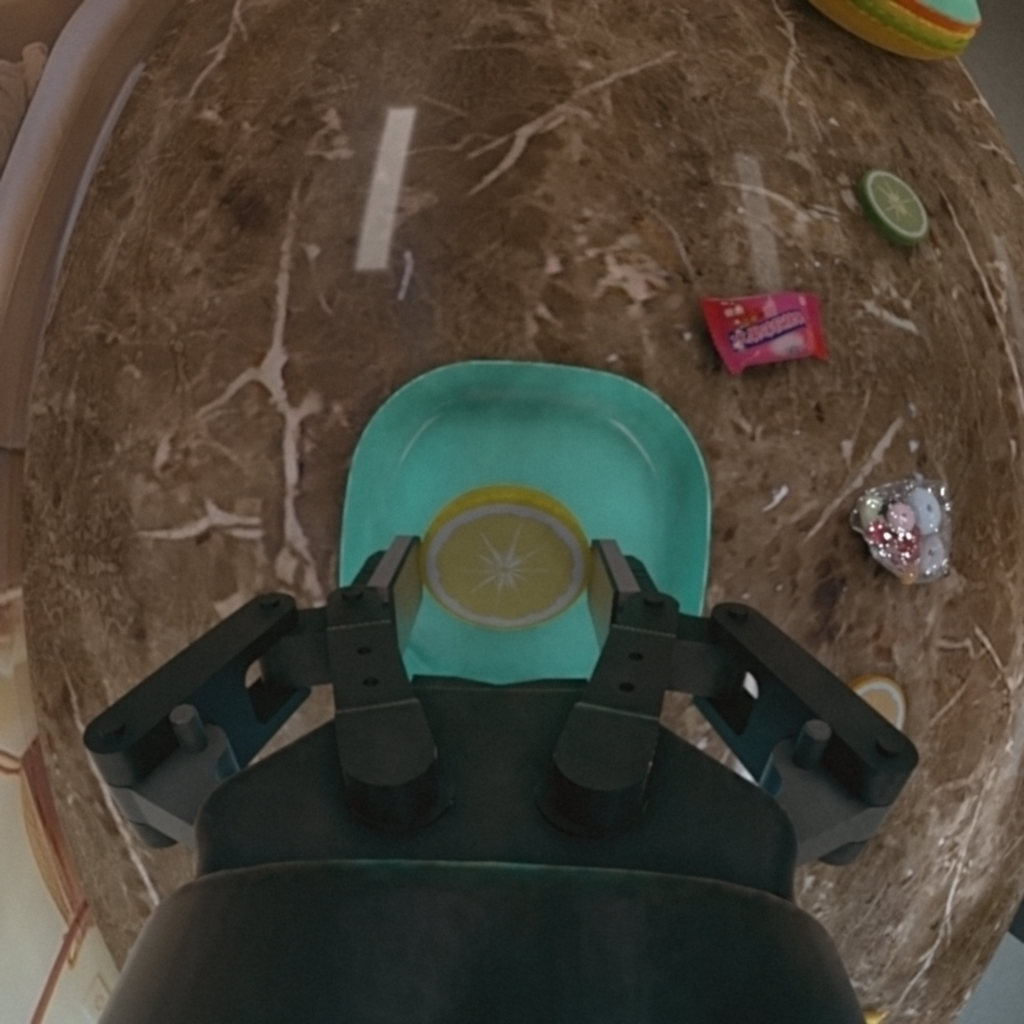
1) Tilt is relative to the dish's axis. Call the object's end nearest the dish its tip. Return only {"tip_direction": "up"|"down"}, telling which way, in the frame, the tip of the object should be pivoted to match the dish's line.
{"tip_direction": "down"}
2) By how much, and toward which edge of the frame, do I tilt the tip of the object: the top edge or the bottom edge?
36° toward the bottom edge
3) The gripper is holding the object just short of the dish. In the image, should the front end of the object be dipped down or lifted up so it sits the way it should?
down
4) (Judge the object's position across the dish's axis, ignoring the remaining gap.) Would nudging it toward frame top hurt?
No
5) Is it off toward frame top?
No
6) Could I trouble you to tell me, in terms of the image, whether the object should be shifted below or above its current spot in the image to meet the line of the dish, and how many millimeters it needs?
Above, 0.9 mm
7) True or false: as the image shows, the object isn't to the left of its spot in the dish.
False
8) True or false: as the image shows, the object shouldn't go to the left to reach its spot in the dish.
True
